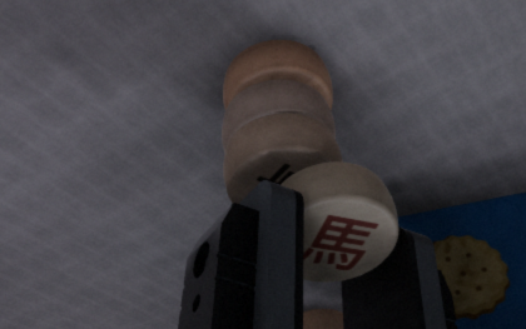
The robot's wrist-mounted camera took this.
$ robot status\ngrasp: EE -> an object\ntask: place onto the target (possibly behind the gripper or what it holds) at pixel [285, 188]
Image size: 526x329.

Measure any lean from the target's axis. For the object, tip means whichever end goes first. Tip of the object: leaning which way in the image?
Left
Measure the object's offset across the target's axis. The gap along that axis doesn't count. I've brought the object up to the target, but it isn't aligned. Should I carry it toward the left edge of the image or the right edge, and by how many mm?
The left edge, 8 mm
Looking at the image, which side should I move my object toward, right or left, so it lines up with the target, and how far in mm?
Left, 8 mm
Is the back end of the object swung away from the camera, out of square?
No
